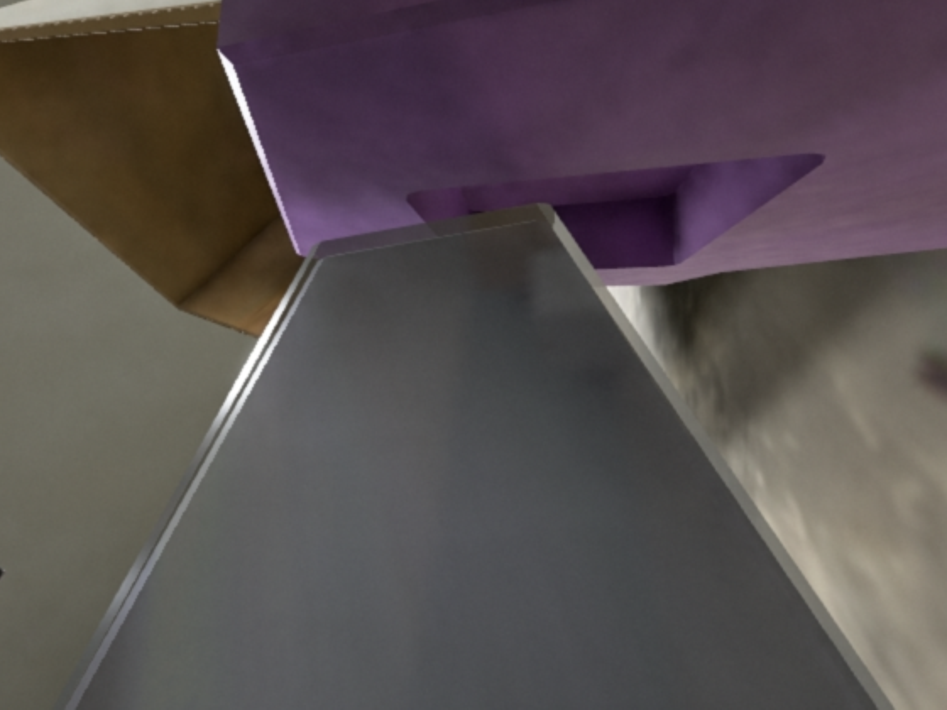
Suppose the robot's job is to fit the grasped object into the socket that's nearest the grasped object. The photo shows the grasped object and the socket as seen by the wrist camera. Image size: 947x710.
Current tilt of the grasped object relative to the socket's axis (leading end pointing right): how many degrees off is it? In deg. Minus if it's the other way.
-6.9

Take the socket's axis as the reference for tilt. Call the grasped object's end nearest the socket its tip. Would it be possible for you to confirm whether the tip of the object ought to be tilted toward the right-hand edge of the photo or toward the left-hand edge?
It ought to be tilted toward the right-hand edge.

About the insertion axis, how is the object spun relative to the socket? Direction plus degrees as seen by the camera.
CW 2.6°

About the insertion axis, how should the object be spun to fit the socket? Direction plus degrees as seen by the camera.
CCW 2.6°

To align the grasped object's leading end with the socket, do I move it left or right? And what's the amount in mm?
18.2 mm right

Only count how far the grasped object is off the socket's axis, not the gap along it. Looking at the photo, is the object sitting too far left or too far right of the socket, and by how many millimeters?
Too far left, 18.2 mm

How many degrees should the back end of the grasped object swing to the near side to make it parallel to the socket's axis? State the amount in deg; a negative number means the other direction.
-16.4

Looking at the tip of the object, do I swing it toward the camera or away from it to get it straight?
Toward

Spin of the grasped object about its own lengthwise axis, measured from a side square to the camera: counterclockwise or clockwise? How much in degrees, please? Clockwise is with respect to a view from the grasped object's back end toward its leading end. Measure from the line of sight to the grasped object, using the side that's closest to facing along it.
9.5 degrees counterclockwise

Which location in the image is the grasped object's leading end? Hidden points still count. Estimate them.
(451, 284)

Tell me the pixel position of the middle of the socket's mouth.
(575, 239)

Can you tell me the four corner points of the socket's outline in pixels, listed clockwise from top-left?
(399, 192), (841, 150), (677, 266), (470, 274)

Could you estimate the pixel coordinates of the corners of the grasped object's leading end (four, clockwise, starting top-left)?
(301, 242), (558, 196), (549, 311), (391, 333)

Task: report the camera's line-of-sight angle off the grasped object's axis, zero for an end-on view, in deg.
61.7

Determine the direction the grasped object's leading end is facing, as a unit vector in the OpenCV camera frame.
[-0.06, -0.90, 0.43]

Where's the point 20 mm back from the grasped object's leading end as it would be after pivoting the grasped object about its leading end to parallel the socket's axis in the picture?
(449, 424)

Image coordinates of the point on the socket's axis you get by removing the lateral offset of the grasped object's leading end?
(577, 284)

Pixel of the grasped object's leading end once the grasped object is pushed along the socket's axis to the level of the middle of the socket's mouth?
(451, 239)
